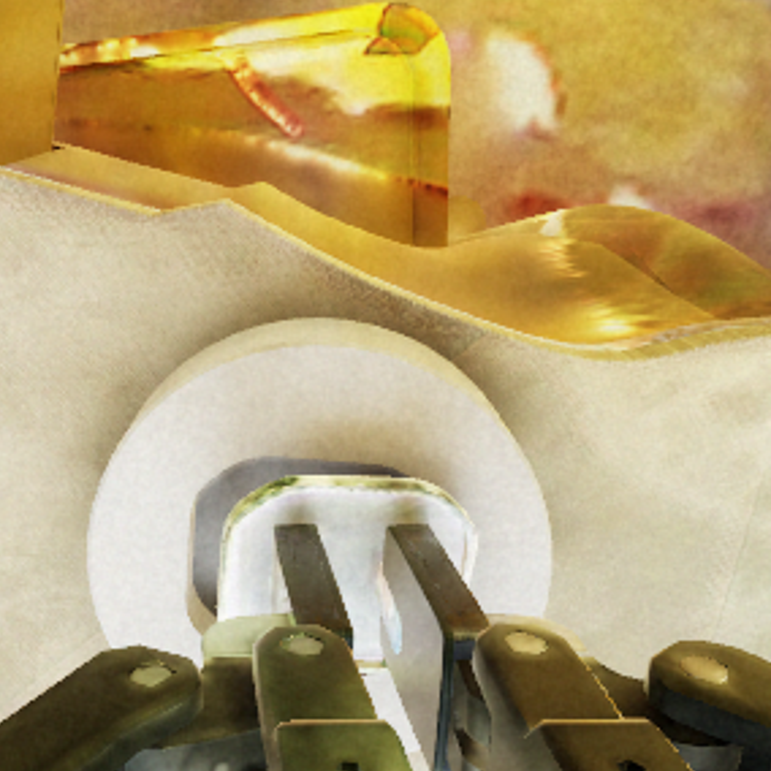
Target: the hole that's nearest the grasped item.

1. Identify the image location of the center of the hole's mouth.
[313, 569]

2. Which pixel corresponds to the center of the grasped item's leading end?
[341, 572]

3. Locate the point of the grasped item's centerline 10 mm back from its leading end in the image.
[351, 607]

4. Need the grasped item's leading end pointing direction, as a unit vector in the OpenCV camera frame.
[-0.01, -0.47, 0.88]

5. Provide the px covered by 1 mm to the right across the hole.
6.0

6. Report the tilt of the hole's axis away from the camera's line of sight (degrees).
22

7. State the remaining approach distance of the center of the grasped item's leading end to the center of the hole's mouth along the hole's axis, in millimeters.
5 mm

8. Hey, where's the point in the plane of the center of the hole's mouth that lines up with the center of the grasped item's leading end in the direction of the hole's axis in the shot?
[341, 560]

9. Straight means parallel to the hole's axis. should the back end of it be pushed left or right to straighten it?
left

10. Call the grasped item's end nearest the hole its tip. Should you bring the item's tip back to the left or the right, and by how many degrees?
The right, 7°

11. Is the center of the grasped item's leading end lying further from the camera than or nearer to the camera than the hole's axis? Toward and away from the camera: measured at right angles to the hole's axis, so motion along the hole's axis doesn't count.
nearer

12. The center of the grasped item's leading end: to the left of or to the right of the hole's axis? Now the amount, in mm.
5 mm right

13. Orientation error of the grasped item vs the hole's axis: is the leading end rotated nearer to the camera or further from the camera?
nearer

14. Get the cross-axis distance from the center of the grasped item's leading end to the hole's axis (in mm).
5
